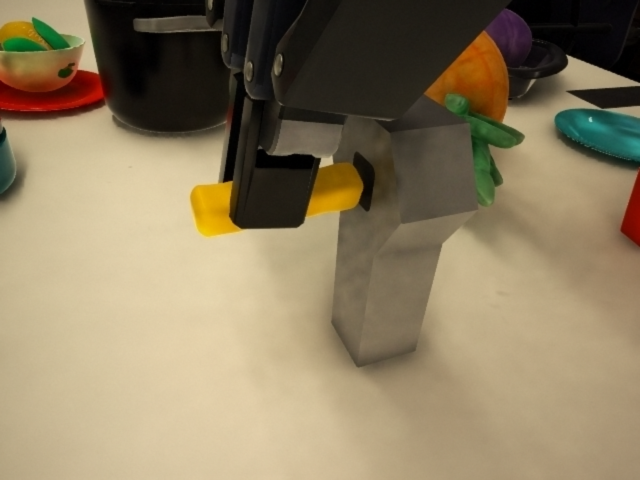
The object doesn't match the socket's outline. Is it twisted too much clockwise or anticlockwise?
clockwise

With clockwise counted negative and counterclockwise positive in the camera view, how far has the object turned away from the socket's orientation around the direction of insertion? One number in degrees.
-19.5°

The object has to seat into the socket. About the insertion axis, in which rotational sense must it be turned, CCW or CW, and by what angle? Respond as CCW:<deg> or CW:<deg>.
CCW:19.5
